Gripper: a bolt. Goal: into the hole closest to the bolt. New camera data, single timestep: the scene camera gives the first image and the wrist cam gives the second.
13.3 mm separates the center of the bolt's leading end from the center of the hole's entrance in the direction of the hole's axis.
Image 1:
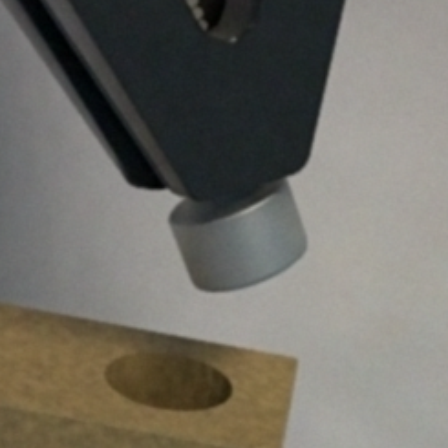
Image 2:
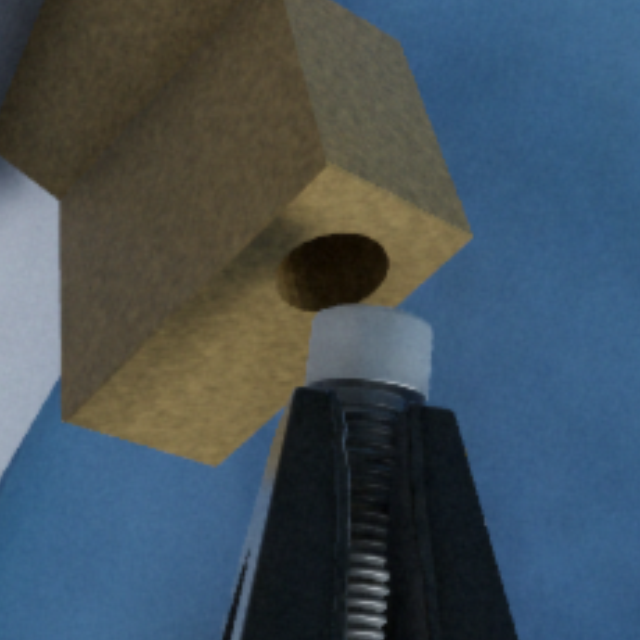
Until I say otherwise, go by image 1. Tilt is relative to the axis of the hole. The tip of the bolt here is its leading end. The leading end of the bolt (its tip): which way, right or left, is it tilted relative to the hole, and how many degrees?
Right, 28°

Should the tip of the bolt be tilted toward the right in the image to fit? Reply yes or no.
no

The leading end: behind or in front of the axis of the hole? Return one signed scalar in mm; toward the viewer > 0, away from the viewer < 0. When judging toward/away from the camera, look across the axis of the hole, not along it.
-3

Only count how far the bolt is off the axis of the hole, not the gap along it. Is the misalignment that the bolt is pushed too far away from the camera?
Yes

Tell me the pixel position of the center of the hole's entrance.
(168,380)

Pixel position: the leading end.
(251,266)

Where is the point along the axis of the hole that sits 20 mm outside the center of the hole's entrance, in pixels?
(195,203)

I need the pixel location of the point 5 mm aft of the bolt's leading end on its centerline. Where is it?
(235,222)

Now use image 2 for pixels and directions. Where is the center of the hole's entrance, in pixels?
(332,273)

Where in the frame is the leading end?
(373,320)

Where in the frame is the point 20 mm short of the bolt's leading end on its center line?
(353,519)

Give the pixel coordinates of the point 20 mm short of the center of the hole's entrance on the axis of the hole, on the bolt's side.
(367,415)

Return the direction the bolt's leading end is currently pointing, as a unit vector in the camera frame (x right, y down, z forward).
[0.09, -0.86, 0.51]

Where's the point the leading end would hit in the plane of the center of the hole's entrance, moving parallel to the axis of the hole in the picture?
(349,230)

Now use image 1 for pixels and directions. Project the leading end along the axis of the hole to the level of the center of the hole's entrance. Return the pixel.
(232,380)

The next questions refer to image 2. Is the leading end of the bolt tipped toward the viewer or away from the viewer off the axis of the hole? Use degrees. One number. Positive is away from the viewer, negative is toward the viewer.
-20

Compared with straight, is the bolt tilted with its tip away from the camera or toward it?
It's tilted with its tip toward the camera.
